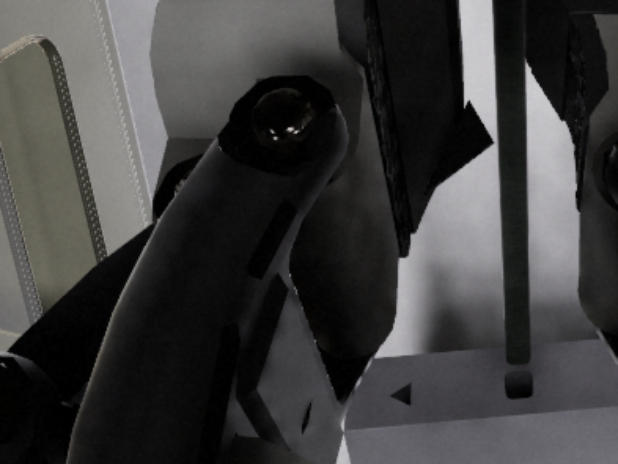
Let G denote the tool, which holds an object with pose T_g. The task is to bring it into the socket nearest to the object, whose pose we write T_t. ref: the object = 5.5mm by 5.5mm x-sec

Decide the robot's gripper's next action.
Tilt the object's back end 4.9° away from the viewer, pivoting on its leading end. Turn it 3.1° anticlockwise, as seen from its back end. Shift the object 6 mm toward the viewer. Then guide it straight in.
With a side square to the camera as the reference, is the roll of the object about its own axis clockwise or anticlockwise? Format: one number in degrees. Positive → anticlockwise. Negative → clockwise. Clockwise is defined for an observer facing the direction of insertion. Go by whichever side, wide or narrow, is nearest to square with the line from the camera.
-0.1
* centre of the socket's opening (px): [518, 384]
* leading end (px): [518, 354]
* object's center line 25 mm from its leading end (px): [516, 293]
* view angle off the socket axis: 30.3°
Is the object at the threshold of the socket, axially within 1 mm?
yes
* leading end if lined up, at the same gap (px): [518, 383]
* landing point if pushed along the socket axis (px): [518, 356]
